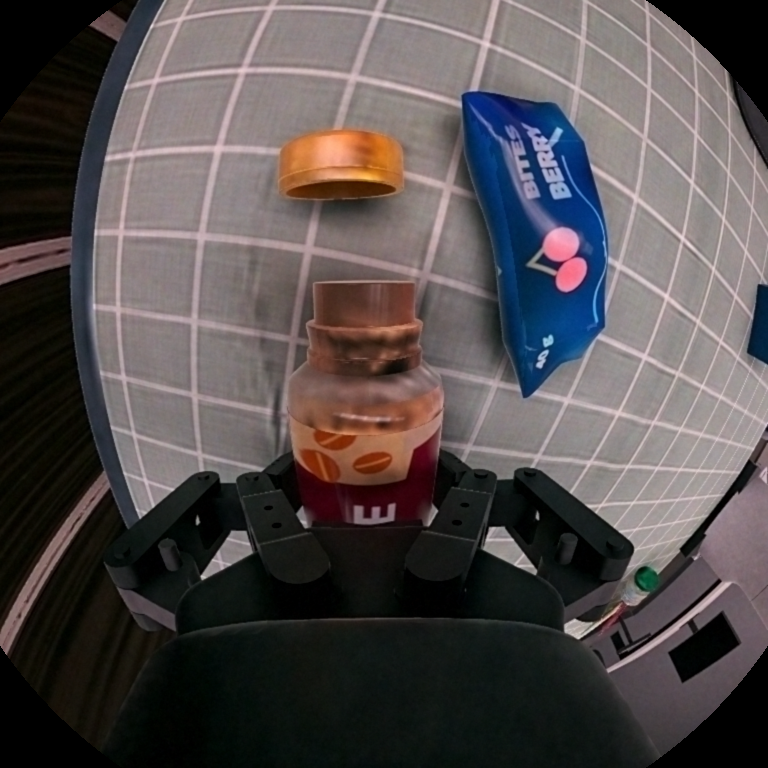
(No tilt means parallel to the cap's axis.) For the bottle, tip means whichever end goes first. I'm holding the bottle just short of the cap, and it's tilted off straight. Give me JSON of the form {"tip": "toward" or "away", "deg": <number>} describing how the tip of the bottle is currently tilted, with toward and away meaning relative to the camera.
{"tip": "away", "deg": 5.4}
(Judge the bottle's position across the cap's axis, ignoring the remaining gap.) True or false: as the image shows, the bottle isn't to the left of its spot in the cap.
True
